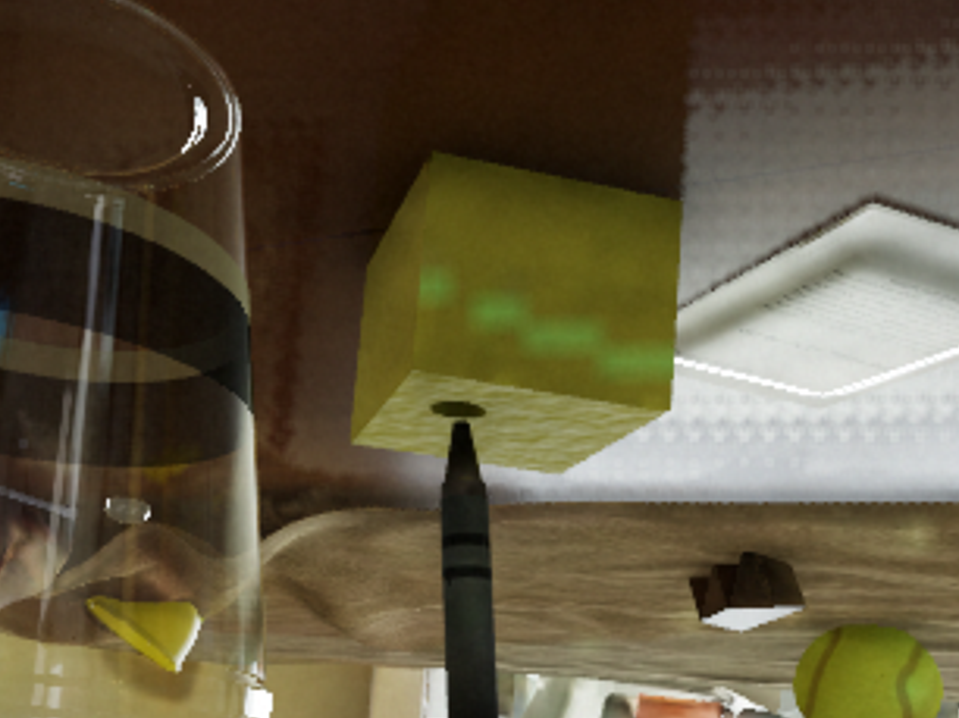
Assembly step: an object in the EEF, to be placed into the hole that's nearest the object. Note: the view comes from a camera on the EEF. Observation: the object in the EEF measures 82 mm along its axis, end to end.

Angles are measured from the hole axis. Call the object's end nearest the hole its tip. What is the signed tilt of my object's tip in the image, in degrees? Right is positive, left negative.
-6°

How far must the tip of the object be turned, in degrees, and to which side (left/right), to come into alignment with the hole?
6 degrees, right

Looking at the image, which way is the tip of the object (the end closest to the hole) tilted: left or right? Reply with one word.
left

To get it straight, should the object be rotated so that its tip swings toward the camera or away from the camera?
Toward the camera

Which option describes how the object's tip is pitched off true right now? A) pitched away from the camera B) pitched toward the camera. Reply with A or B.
A

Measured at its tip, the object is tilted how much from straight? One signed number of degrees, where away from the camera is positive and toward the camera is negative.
+8°
